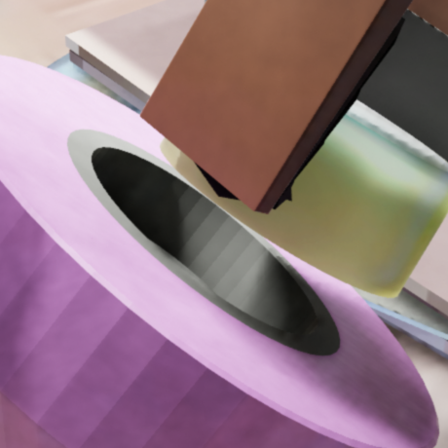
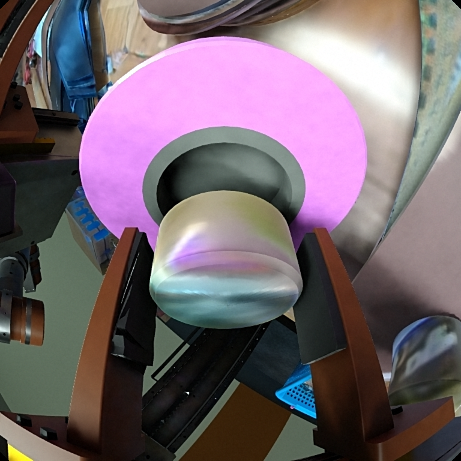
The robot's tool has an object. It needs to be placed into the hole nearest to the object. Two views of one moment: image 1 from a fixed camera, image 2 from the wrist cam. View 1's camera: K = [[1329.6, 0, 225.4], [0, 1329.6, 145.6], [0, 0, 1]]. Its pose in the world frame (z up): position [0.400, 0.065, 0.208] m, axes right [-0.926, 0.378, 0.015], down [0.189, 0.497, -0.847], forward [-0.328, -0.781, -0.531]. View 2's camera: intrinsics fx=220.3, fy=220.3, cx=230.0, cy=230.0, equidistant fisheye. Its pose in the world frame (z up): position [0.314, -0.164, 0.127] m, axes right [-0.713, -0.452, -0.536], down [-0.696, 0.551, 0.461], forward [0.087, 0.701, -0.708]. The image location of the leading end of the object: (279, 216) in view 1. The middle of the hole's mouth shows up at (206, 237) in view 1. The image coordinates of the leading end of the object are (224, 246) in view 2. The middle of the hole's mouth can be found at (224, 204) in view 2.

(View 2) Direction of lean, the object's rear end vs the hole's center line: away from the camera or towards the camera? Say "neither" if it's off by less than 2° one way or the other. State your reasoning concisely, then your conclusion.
If it were straight, the object would be seen about 57° from end-on
It's seen about 50° from end-on
Its rear end leans 57 - 50 = 7° towards the camera, so its leading end points away from the camera
Answer: Towards
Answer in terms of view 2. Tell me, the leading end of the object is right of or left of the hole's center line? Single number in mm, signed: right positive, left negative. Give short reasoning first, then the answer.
Leading end at (224, 246), hole at (224, 204)
Gap along the axis ≈ 12.3 mm
Pushed straight in, it lands at (223, 219)
Its miss has a component of 2.1 px left
Scale that way ≈ 2.69 px/mm
Offset = 2.1 / 2.69 = 0.8 mm
Answer: -0.8
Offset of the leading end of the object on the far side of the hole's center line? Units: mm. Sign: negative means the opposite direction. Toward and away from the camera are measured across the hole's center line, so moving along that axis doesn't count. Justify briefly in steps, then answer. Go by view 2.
View 2: leading end at (224, 246), hole at (224, 204)
View 1: leading end at (279, 216), hole at (206, 237)
Let g be the gap along the axis, d the offset away from view 2's camera, and s the offset to the right in view 2
s ≈ -0.8 mm
In view 2 it looks 14.9 mm out along the axis: 0.72 g + 0.69 d = 14.9
In view 1 it looks 10.7 mm out along the axis: 0.97 g - 0.1 d + 0.24 s = 10.7
Solving: g = 12.1 mm, d = 8.9 mm
Answer: 8.9
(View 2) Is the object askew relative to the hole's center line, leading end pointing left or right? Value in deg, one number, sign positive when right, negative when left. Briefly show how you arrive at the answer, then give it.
Leading end at (224, 246)
20 mm back along its center line: (226, 297)
If it were straight, that would be at (226, 300)
The difference has a component of 0.3 px left
At about 3.28 px/mm, that's 0.3 / 3.28 = 0.1 mm
Its rear end leans asin(0.1 / 20) = 0° that way
Answer: 0
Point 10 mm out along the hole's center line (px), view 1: (240, 194)
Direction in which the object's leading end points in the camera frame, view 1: [-0.52, 0.84, 0.15]
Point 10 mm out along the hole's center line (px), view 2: (225, 226)
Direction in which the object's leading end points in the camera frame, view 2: [-0.04, -0.72, 0.69]
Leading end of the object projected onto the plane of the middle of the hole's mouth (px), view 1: (236, 270)
